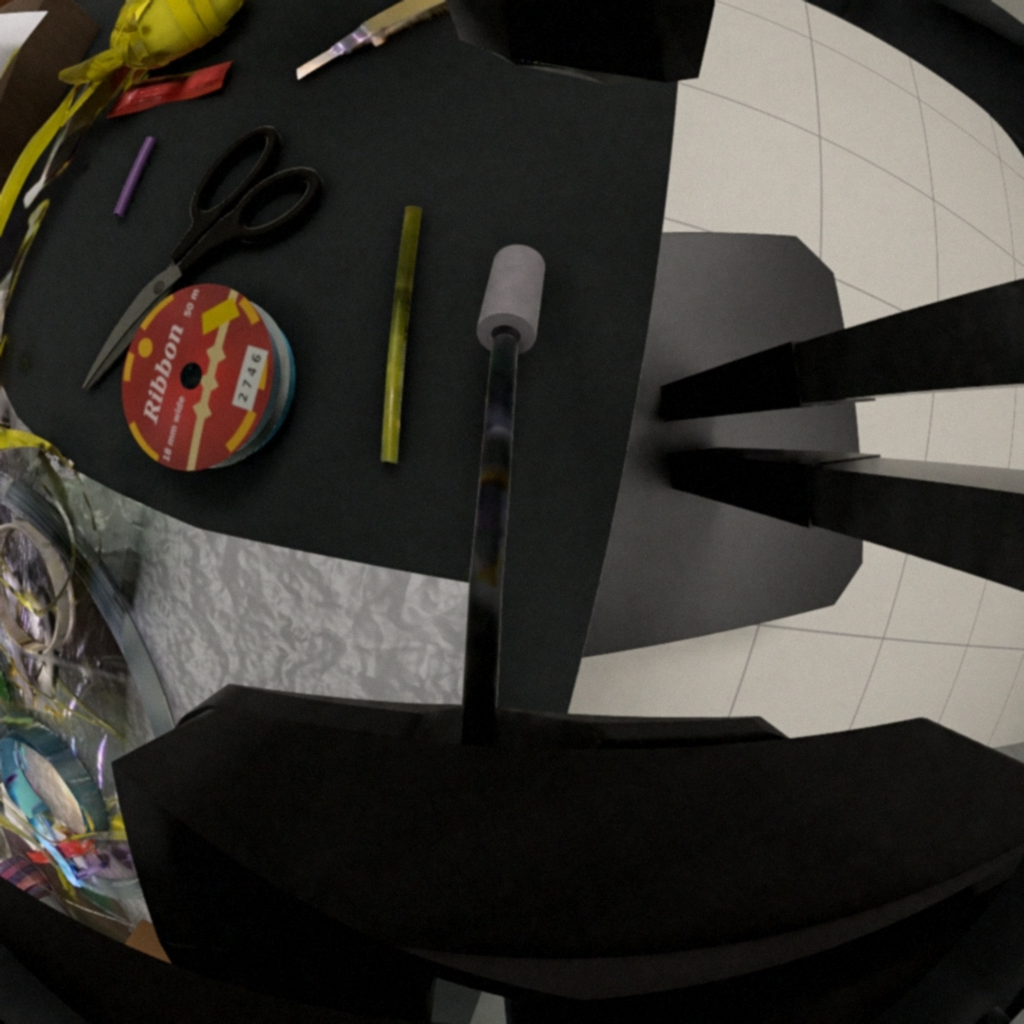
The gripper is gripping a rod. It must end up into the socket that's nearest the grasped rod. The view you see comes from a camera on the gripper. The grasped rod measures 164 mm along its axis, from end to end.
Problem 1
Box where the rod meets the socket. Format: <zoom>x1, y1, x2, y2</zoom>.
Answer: <zoom>450, 310, 550, 410</zoom>
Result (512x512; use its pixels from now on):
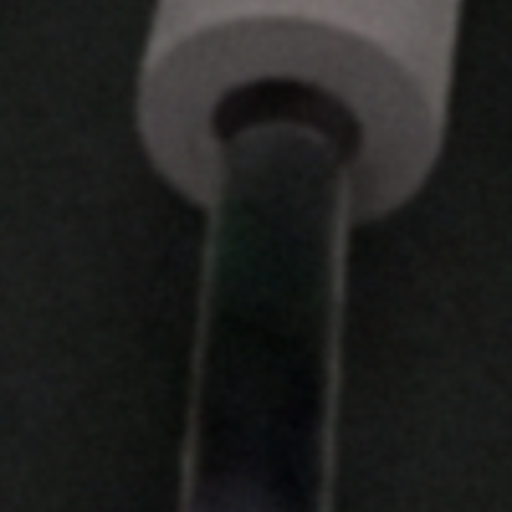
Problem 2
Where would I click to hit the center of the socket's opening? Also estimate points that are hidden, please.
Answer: [287, 128]
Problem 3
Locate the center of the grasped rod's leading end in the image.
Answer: [282, 152]
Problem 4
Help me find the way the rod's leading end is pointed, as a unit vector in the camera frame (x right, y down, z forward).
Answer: [0.05, -0.91, 0.40]
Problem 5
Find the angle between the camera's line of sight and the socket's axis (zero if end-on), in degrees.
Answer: 43 deg
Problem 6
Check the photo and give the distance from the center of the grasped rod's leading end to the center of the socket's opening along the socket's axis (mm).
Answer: 2 mm
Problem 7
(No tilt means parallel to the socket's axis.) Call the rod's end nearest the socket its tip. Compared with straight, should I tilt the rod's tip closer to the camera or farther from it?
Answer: Farther from the camera.
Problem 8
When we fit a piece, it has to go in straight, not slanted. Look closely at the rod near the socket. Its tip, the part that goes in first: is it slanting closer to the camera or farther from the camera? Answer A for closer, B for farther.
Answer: A
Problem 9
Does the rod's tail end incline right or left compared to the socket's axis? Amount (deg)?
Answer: right, 4 deg
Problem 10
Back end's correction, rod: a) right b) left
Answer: b
